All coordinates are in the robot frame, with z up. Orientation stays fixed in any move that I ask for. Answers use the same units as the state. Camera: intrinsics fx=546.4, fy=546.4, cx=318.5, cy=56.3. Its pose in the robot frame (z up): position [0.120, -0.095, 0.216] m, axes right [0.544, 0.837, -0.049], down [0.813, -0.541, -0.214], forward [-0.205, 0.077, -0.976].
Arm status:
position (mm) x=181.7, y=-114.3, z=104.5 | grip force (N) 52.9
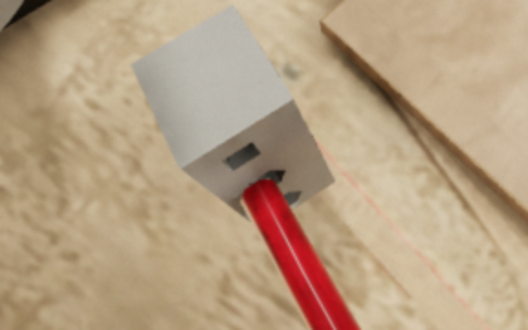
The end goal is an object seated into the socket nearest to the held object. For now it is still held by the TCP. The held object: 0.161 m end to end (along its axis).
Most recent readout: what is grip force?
52.9 N
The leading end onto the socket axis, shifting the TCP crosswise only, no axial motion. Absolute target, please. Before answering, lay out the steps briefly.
Now at x=181.7, y=-114.3, z=104.5
Move by x=0.6, y=2.5, z=-1.9
x: 181.7 + 0.6 = 182.3
y: -114.3 + 2.5 = -111.8
z: 104.5 - 1.9 = 102.6
Answer: x=182.3, y=-111.8, z=102.6
